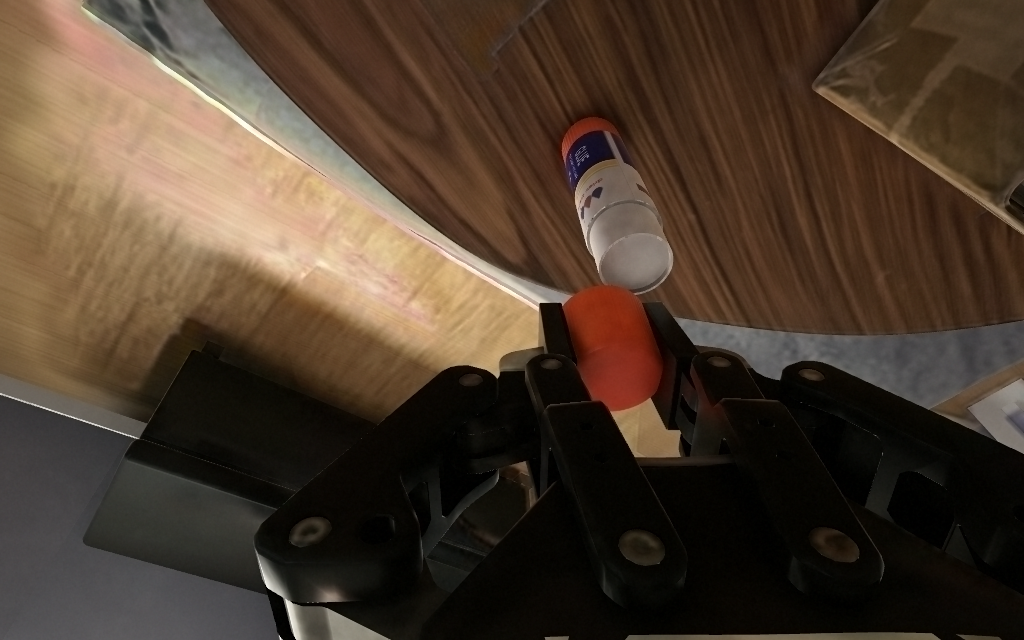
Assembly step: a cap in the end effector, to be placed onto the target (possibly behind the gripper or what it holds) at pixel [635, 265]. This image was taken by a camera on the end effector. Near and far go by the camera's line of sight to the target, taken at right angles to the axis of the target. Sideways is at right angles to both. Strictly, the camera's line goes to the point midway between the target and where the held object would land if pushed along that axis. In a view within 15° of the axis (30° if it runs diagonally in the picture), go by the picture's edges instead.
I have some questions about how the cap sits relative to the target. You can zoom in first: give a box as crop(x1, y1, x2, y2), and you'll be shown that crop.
crop(440, 140, 740, 440)
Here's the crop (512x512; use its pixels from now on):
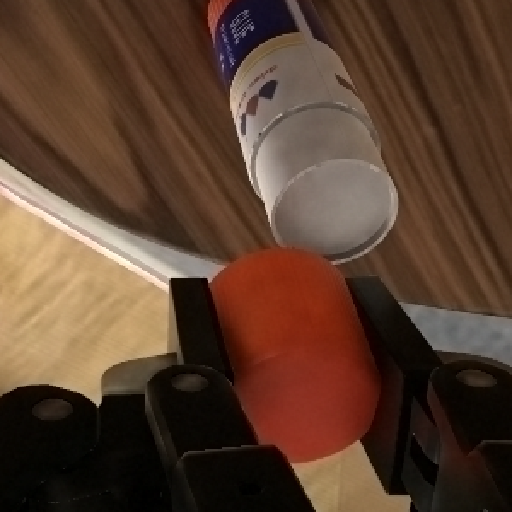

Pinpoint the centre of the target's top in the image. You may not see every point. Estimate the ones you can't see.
[334, 214]

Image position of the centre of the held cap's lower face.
[273, 308]

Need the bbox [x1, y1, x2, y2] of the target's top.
[271, 158, 398, 265]

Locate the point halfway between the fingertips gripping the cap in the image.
[270, 326]

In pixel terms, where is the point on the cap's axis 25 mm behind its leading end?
[300, 408]

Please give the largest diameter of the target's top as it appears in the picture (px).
131 px

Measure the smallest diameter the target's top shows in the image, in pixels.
102 px

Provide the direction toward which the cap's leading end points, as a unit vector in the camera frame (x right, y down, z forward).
[-0.05, -0.63, 0.78]

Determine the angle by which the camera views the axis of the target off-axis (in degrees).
37 deg

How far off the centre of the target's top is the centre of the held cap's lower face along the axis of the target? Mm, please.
17 mm

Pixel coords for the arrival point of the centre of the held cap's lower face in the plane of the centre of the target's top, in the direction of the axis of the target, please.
[259, 252]

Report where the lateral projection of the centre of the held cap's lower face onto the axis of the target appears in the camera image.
[355, 269]

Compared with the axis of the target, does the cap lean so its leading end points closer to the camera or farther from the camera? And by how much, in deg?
0 deg

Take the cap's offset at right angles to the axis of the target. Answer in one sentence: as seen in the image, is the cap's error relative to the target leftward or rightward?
Its error is leftward.

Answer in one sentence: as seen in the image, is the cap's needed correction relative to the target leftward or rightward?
Its needed correction is rightward.
